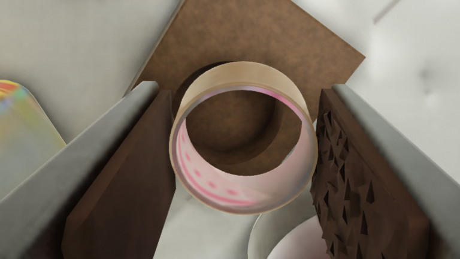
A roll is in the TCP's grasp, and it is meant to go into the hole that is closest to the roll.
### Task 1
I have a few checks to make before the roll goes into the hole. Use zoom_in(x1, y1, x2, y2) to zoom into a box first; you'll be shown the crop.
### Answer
zoom_in(110, 0, 360, 250)
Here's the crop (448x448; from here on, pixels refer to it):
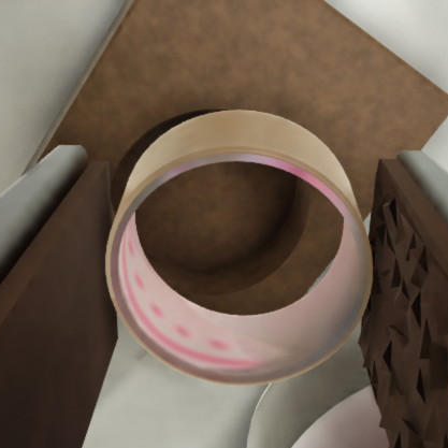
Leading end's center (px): x=237, y=225
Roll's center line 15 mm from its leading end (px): x=236, y=274
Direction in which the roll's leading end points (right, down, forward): [0.04, -0.39, 0.92]
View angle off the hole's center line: 25°
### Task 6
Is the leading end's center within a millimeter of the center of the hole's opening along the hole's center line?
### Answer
No
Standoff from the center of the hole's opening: 29.6 mm
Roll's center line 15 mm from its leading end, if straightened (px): x=259, y=279
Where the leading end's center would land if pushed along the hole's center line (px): x=209, y=152
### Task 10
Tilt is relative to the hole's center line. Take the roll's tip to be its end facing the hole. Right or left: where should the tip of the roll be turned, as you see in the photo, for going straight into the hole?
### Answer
left
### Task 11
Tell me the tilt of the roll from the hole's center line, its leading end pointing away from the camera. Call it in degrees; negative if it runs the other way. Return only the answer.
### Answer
6
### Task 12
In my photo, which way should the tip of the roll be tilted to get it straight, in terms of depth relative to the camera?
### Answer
Toward the camera
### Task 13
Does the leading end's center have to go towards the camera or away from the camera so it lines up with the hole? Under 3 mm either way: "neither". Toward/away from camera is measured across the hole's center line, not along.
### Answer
Away
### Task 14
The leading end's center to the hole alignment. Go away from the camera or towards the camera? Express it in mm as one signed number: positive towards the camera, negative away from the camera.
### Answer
-10.4
